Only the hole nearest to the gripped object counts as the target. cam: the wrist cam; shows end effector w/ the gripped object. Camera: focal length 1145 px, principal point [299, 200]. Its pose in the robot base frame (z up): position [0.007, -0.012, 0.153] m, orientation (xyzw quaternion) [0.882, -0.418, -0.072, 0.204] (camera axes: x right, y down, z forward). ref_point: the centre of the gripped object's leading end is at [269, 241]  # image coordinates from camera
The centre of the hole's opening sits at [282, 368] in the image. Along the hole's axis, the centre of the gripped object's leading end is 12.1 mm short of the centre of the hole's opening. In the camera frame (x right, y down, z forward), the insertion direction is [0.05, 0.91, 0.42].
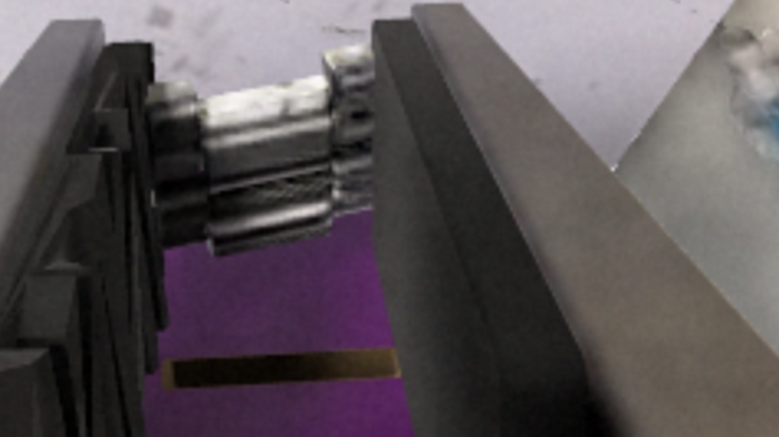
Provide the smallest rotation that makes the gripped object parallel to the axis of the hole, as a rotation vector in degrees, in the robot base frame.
[-10, 11, 1]
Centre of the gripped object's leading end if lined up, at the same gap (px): [274, 239]

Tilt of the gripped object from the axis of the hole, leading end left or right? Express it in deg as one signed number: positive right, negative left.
-1

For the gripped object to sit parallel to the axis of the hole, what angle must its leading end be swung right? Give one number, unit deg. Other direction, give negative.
+1
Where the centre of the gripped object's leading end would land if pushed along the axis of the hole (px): [278, 370]

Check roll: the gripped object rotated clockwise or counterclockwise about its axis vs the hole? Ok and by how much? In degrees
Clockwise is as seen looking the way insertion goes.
16 degrees counterclockwise

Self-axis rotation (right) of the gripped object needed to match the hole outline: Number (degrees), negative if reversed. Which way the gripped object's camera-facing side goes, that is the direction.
-16

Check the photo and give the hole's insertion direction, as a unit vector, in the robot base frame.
[-0.74, -0.68, 0.00]

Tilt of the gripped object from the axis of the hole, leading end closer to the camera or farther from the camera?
Farther
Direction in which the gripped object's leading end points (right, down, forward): [0.02, 0.77, 0.63]

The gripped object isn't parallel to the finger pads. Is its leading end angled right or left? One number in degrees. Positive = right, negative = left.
0

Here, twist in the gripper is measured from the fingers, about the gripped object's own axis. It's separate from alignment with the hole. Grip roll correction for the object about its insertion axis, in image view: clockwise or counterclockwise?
clockwise
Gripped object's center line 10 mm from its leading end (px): [265, 139]
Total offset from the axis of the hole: 0 mm
